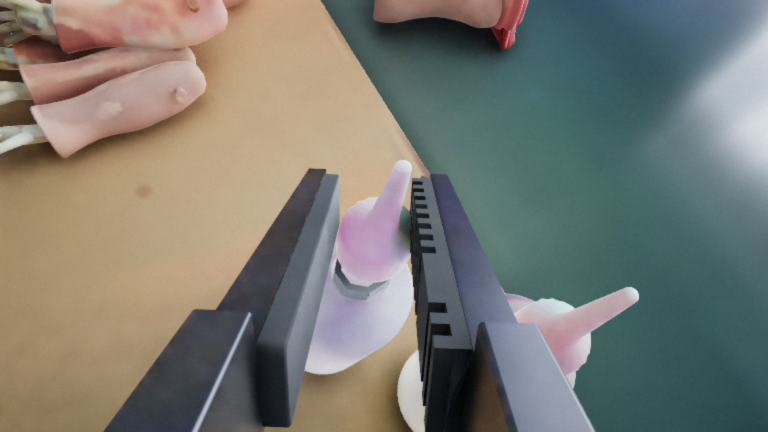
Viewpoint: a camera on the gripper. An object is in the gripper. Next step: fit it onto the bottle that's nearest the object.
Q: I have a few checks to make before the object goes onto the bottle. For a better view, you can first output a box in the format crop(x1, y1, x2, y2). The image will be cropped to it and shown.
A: crop(260, 120, 470, 330)
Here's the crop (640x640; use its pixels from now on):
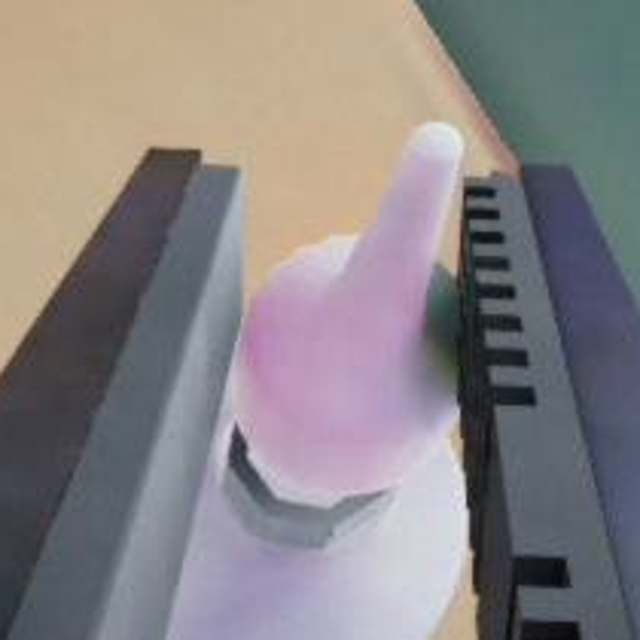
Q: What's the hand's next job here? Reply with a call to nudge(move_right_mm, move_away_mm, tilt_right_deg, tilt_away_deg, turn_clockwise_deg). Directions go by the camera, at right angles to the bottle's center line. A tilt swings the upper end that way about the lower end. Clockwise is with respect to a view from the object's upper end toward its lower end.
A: nudge(-0.8, -4.0, 0, -1, 0)
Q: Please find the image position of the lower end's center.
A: (340, 391)
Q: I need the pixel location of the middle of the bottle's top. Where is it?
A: (312, 443)
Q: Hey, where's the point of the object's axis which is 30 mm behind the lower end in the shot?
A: (413, 184)
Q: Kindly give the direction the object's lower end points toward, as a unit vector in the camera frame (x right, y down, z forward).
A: [-0.16, 0.44, 0.88]
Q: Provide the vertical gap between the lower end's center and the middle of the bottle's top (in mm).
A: 1.5 mm
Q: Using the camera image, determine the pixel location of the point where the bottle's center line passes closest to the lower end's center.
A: (314, 436)
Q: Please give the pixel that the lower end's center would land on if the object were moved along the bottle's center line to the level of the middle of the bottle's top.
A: (338, 399)
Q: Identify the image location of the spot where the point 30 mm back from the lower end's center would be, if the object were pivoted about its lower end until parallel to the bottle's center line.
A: (406, 190)
